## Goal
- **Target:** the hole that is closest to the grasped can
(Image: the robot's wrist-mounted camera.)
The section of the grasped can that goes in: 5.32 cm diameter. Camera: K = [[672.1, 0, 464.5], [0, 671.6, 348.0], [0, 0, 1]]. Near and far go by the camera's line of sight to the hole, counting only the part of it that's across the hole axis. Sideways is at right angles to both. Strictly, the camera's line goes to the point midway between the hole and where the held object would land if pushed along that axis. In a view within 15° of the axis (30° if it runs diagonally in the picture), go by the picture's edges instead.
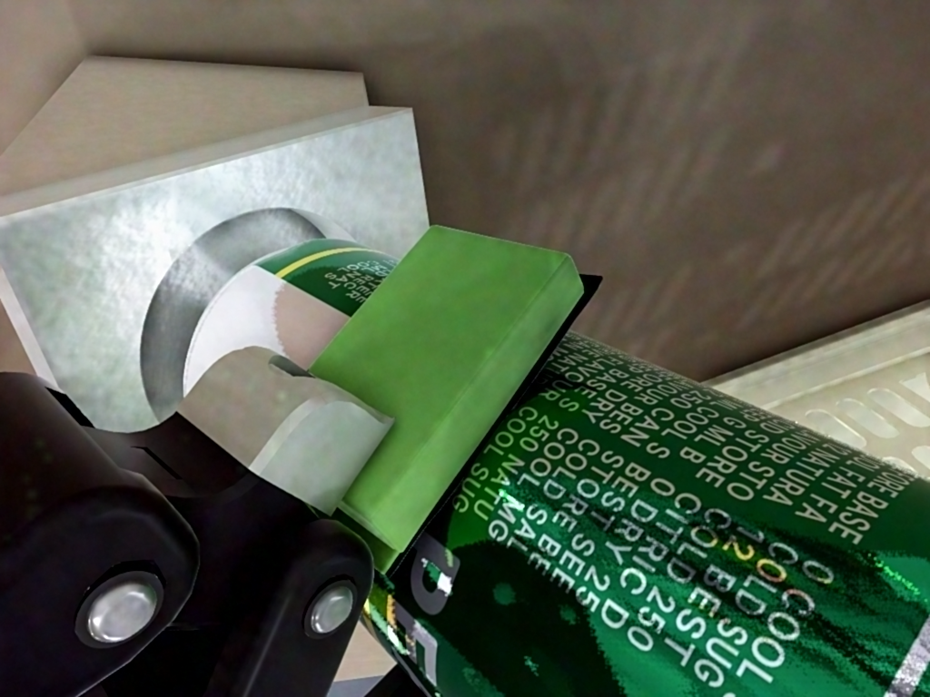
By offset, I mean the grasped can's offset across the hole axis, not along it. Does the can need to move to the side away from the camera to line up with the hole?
No
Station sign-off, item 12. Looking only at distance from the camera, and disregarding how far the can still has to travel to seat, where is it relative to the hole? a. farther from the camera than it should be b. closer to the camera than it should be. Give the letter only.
a
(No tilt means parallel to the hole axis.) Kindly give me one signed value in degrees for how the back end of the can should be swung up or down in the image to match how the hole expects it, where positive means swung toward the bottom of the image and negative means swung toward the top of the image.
-5°
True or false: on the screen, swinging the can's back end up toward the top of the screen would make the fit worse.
False
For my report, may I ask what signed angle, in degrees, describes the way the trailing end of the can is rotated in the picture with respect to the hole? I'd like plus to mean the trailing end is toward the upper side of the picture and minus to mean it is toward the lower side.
-5°
